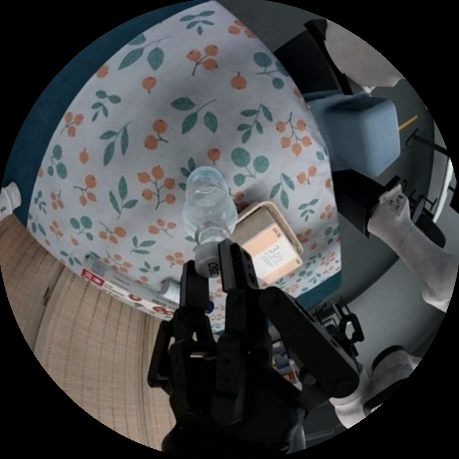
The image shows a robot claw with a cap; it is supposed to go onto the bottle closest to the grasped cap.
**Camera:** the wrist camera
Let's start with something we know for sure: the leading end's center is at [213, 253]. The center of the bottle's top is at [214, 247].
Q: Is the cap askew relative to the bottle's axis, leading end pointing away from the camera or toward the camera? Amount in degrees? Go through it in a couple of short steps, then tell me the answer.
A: If it were straight, the cap would be seen about 45° from end-on
It's seen about 53° from end-on
Its back end leans 53 - 45 = 8° away from the camera, so its leading end points toward the camera
Answer: Toward, 8°
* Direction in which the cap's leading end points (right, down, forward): [-0.17, -0.69, 0.70]
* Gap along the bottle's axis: 6.4 mm
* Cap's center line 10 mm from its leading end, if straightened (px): [214, 262]
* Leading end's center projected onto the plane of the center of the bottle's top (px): [212, 248]
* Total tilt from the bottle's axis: 8°
